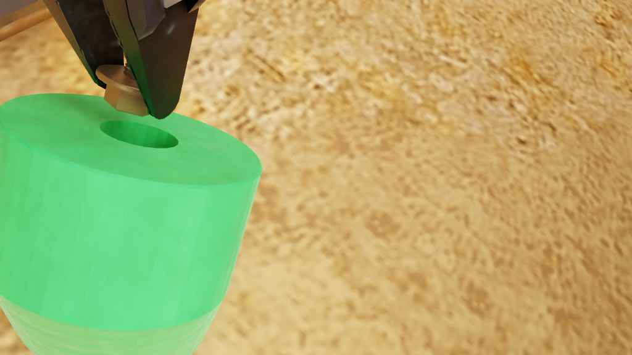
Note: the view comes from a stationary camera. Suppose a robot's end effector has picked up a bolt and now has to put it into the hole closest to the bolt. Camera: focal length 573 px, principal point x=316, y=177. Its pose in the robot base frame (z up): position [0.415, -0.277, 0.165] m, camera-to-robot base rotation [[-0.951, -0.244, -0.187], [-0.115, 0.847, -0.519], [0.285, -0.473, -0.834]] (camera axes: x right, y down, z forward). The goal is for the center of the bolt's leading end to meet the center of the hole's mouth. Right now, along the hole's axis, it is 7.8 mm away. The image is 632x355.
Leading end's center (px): x=130, y=107
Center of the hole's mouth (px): x=139, y=133
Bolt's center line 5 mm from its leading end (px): x=134, y=89
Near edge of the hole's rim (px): x=137, y=145
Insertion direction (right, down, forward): [-0.29, 0.91, 0.28]
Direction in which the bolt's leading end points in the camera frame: [-0.33, 0.89, 0.32]
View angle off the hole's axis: 73.3 deg
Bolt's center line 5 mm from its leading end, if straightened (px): x=134, y=88
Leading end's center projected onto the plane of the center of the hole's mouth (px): x=124, y=135
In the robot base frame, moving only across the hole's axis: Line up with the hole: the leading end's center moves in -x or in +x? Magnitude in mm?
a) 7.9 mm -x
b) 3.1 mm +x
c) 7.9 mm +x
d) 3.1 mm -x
d
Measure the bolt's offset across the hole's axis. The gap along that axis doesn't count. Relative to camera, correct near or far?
Far
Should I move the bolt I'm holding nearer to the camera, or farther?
I should move it farther.
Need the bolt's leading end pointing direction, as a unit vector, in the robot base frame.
[0.04, 0.62, -0.78]
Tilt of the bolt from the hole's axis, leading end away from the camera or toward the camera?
Away
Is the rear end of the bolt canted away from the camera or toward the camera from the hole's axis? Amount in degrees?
Toward, 3.1 deg
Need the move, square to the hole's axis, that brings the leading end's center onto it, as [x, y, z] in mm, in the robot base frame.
[-3.1, -3.9, -3.5]
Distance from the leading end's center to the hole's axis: 6.1 mm
